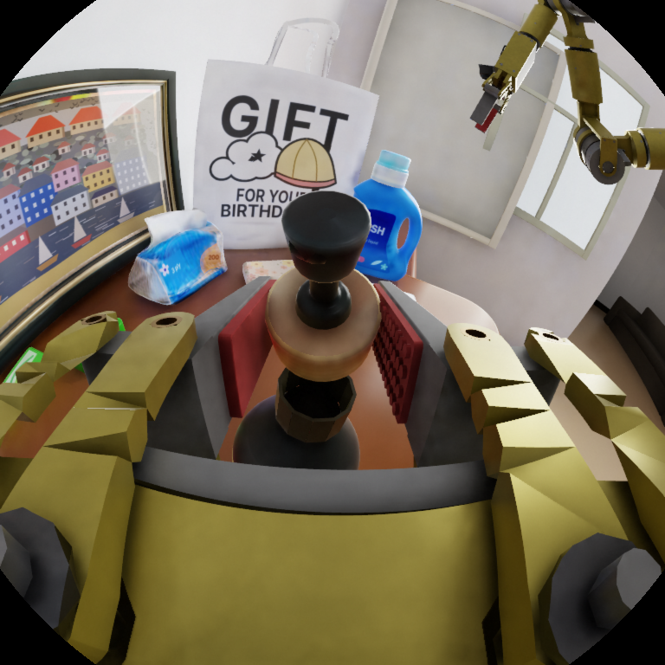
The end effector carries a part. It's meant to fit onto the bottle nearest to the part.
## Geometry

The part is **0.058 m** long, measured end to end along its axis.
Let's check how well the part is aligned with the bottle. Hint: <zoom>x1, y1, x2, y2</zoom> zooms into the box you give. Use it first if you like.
<zoom>110, 110, 440, 440</zoom>
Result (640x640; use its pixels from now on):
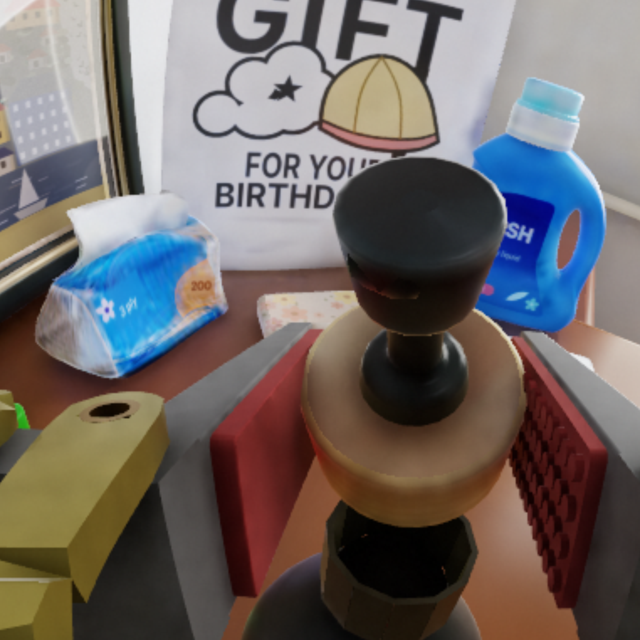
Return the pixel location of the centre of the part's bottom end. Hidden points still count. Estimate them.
[412, 437]
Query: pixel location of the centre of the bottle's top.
[402, 538]
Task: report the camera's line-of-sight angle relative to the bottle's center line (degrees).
37.7°
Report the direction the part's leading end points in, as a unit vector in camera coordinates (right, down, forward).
[-0.05, 0.44, 0.90]
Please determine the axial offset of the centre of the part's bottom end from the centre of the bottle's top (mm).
17.3 mm
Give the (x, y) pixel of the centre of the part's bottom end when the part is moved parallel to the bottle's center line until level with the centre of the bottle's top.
[396, 494]
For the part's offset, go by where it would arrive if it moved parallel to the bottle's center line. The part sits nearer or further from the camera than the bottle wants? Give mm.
Further, 11.0 mm.
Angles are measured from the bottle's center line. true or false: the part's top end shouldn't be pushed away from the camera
false
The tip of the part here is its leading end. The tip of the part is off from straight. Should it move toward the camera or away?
toward
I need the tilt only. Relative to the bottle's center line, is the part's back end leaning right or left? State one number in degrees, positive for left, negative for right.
+5.4
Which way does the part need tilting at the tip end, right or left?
Left
